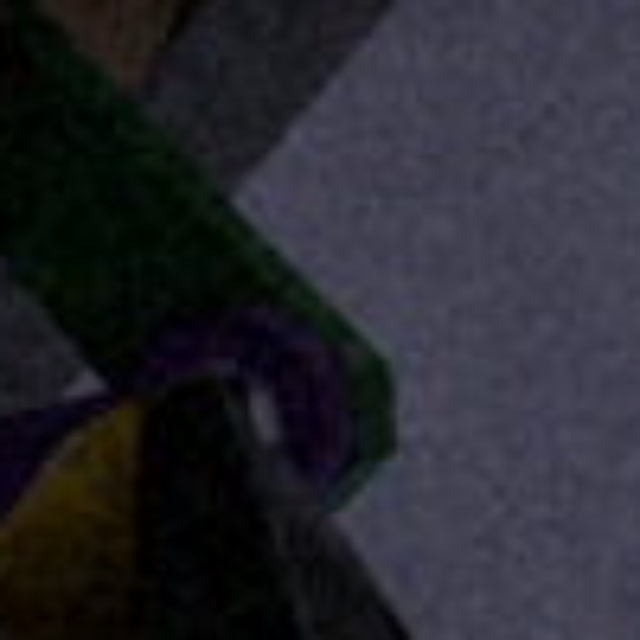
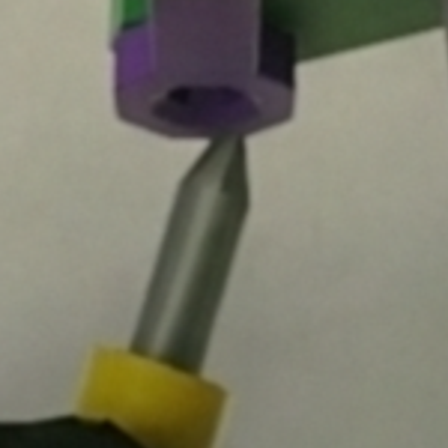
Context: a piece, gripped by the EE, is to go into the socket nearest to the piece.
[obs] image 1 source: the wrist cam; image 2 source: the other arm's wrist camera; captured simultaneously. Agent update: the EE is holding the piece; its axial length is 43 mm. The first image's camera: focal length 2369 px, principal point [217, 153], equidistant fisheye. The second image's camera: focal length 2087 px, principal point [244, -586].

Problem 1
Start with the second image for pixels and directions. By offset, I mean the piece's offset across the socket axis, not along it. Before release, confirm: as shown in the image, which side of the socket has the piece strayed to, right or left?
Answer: Right

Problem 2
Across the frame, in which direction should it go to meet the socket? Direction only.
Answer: left

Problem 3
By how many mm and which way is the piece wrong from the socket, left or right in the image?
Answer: 2.8 mm right

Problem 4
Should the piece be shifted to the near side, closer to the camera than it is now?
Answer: Yes

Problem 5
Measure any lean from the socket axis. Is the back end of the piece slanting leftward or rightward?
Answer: It slants leftward.

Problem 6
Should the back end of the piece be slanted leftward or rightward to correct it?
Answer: It should be slanted rightward.

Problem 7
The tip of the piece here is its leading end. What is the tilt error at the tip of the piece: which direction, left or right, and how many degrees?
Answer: Right, 17°

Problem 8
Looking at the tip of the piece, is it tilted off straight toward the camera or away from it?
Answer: Toward
